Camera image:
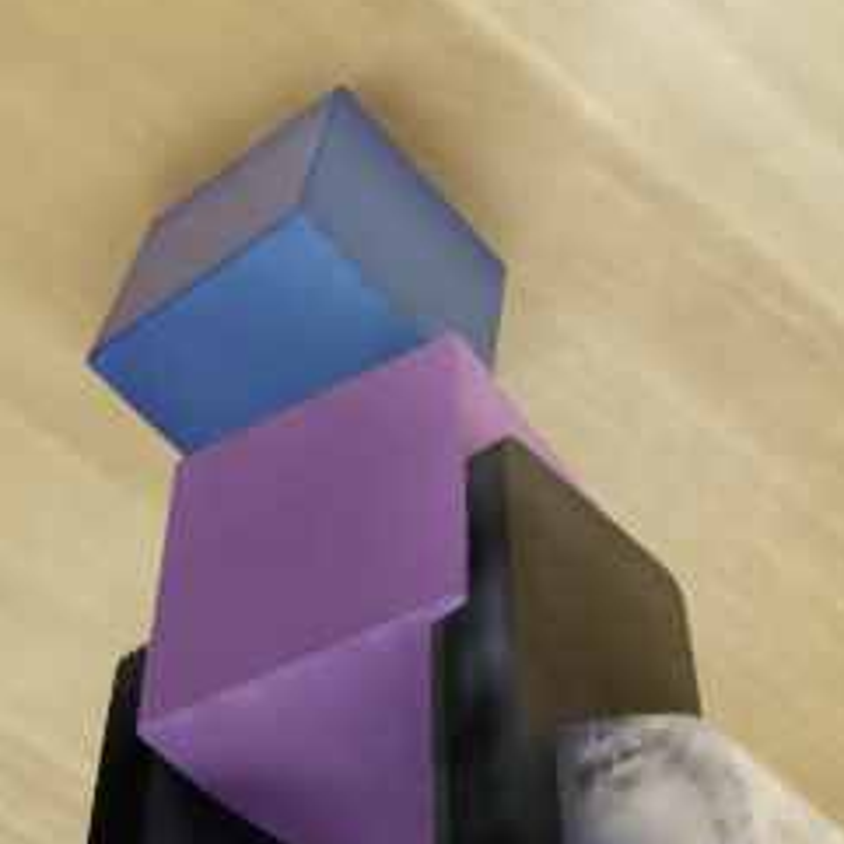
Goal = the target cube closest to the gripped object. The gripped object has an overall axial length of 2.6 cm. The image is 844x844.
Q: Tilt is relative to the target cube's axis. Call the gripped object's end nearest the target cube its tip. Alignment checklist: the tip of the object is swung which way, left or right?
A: left

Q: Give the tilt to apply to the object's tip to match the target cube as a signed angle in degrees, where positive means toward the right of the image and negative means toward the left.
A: +7°

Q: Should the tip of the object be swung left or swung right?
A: It should be swung right.

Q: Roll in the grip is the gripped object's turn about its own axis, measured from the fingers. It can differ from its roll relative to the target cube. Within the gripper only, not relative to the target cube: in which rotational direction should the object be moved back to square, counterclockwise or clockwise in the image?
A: Counterclockwise

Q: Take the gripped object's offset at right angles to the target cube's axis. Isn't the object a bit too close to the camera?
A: Yes

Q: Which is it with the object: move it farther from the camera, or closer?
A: Move it farther from the camera, 3.8 mm.

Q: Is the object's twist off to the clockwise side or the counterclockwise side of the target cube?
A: clockwise

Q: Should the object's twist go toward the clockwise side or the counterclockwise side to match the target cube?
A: counterclockwise

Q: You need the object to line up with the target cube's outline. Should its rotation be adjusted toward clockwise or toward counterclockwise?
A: It should be adjusted toward counterclockwise.

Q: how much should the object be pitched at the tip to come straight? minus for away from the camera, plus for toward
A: -7°

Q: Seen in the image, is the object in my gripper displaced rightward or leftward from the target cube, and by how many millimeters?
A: Rightward, 11.1 mm

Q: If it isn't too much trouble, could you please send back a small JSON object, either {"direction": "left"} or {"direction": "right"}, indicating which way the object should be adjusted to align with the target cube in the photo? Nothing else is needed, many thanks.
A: {"direction": "left"}

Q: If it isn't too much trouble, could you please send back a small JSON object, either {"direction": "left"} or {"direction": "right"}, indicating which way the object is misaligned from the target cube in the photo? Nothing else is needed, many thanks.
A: {"direction": "right"}
